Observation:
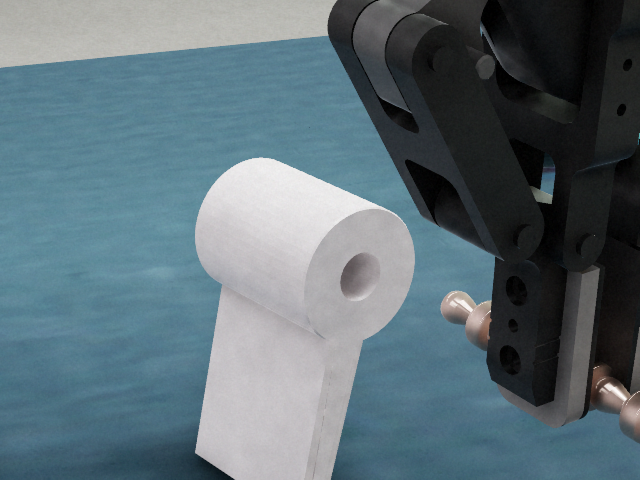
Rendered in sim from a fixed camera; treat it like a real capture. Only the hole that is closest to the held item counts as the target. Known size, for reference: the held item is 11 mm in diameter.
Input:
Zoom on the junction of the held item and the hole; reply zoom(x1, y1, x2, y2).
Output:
zoom(280, 180, 500, 400)
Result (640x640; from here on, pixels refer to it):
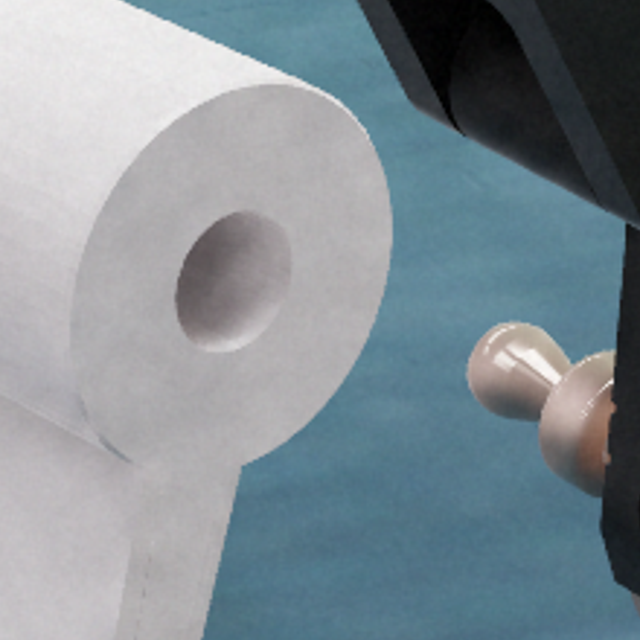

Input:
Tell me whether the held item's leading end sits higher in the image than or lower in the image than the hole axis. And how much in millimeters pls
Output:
3.6 mm higher

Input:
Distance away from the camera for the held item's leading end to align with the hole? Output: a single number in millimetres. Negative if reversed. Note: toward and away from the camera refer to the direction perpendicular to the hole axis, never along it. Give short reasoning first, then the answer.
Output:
Leading end at (492, 357), hole at (234, 281)
Gap along the axis ≈ 22.2 mm
Pushed straight in, it lands at (314, 271)
Its miss has a component of 67.2 px further from the camera
Scale that way ≈ 8.74 px/mm
Offset = 67.2 / 8.74 = 7.7 mm
So: -7.7
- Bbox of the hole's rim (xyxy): [175, 210, 292, 352]
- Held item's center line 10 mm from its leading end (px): (576, 406)
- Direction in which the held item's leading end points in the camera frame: [-0.61, -0.36, 0.71]
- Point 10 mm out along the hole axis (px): (312, 320)
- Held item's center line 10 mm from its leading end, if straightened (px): (576, 397)
